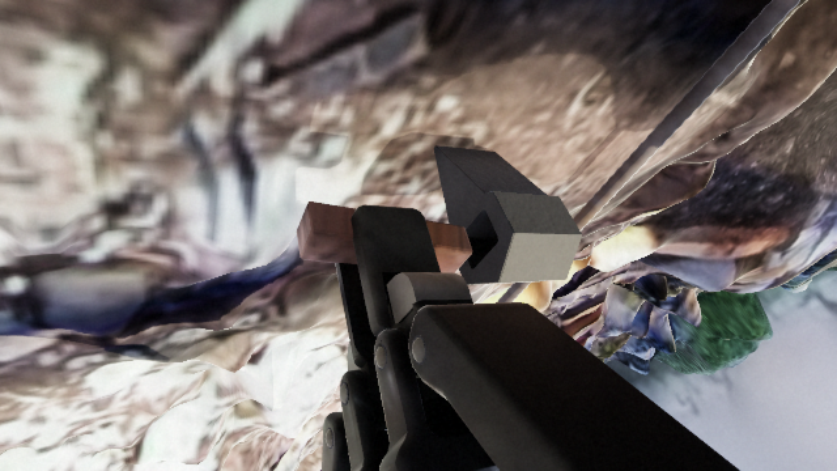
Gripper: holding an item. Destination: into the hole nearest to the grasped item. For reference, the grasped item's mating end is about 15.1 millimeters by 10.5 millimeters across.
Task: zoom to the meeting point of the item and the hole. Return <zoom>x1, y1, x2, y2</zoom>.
<zoom>330, 140, 640, 450</zoom>
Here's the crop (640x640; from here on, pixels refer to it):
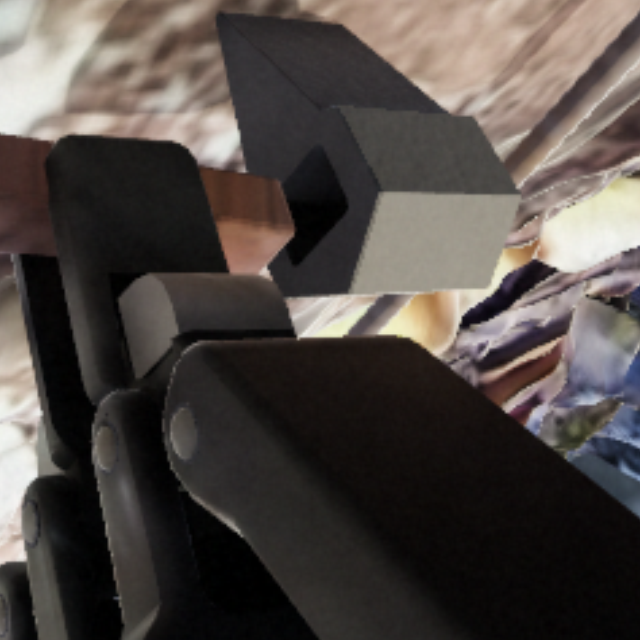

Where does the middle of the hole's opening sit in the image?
(306, 205)

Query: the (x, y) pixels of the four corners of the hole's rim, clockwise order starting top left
(319, 140), (352, 206), (294, 269), (265, 205)

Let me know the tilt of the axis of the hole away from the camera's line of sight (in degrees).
50°

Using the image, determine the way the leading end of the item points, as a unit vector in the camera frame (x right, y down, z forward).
[0.87, 0.11, 0.47]

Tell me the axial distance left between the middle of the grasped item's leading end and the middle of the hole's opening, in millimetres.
18 mm

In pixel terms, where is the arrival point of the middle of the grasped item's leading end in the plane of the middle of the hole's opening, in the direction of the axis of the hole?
(356, 230)

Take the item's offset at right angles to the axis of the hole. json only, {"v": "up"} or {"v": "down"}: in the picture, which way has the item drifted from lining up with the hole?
{"v": "down"}

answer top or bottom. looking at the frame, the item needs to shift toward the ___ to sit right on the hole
top

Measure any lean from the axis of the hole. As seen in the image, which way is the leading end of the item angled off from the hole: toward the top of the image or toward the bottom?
bottom

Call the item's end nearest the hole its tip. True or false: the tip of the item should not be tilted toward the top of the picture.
False

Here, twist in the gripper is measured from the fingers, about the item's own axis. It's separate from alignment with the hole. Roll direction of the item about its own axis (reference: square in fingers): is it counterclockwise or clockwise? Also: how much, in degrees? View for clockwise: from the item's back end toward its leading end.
0°

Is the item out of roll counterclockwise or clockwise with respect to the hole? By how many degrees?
Clockwise, 3°

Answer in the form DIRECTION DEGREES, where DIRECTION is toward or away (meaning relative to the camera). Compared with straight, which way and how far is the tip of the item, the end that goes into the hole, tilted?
toward 4

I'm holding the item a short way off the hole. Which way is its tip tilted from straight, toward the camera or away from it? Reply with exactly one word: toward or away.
toward

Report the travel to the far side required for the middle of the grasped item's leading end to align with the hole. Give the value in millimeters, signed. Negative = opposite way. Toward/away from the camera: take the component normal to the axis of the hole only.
13

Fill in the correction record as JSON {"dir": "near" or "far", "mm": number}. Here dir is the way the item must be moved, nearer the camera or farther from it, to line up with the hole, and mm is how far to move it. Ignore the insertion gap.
{"dir": "far", "mm": 13}
